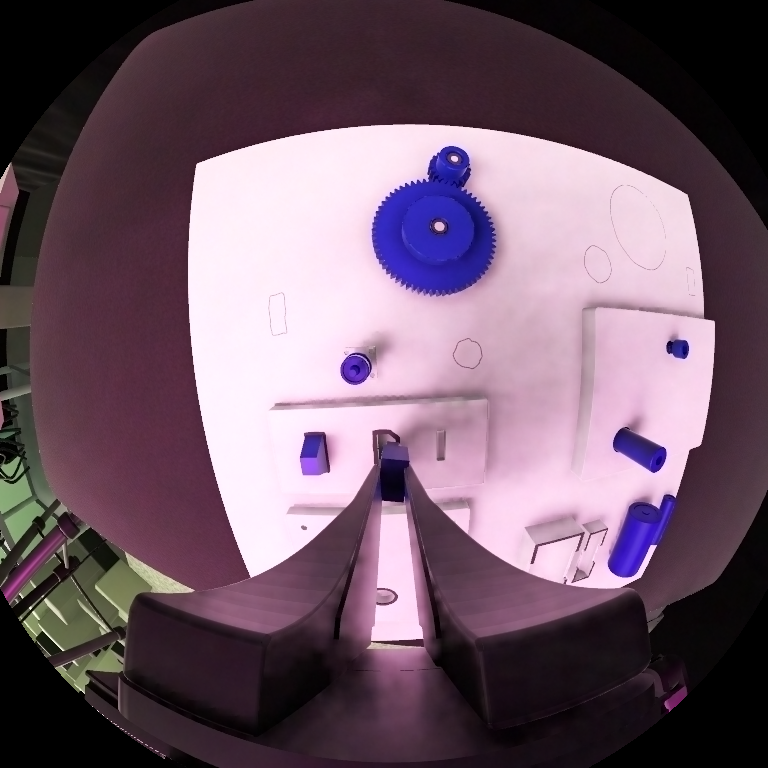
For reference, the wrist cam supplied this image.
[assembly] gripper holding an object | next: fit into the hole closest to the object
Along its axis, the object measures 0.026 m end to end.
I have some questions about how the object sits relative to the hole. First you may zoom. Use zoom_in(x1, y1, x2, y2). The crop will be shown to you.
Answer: zoom_in(360, 410, 460, 510)
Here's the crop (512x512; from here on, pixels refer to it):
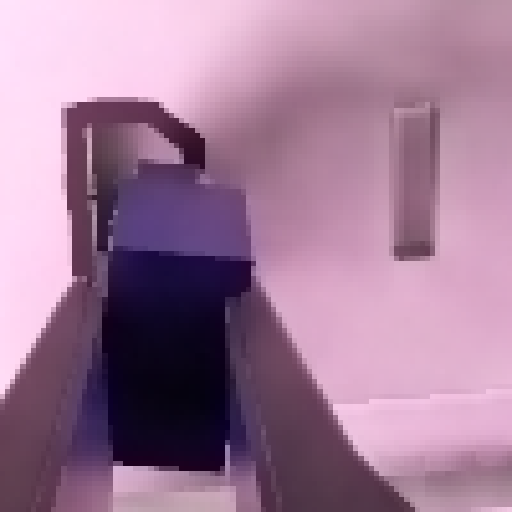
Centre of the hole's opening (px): (137, 206)
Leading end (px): (169, 240)
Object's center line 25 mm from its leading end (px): (168, 357)
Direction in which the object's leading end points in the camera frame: [0.03, -0.17, 0.98]
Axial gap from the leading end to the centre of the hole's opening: 3.6 mm
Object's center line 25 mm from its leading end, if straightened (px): (174, 360)
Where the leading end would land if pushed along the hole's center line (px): (168, 225)
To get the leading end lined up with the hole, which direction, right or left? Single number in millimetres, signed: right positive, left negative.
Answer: -3.1
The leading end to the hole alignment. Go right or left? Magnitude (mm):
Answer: Left, 3.1 mm
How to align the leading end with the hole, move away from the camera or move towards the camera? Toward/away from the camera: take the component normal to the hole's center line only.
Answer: Towards
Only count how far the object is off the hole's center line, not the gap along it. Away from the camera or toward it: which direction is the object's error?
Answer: Away from the camera.
